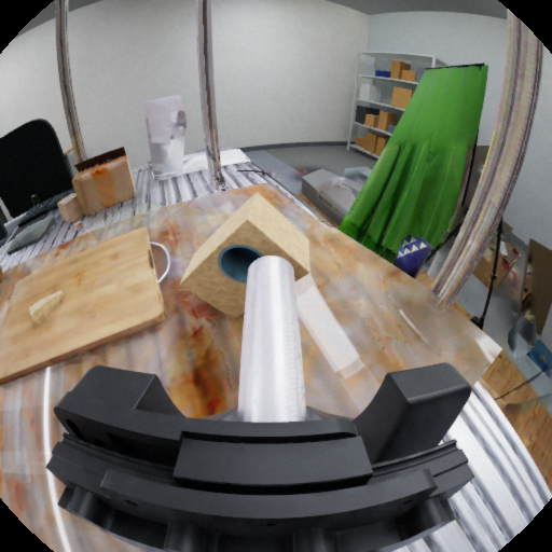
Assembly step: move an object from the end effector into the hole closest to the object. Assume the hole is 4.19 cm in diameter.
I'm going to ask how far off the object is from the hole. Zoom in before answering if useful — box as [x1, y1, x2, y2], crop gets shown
[80, 200, 350, 470]
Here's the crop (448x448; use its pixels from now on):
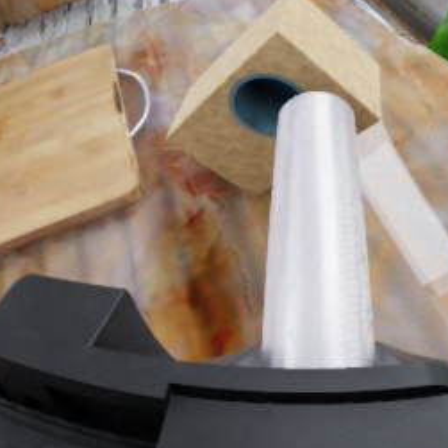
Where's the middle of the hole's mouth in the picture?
[268, 106]
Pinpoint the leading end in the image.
[316, 119]
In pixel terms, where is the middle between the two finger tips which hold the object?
[315, 351]
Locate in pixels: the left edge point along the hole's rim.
[233, 99]
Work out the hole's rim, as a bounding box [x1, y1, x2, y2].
[233, 77, 305, 132]
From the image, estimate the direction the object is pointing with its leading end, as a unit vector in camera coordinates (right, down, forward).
[-0.02, -0.71, 0.71]
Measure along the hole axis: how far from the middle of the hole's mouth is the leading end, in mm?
12 mm
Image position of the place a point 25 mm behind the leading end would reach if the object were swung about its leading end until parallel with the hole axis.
[311, 153]
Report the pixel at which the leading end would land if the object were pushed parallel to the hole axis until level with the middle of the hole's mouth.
[318, 104]
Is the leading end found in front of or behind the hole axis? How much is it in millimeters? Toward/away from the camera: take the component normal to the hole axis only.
9 mm in front
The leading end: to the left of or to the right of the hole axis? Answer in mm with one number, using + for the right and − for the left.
+27
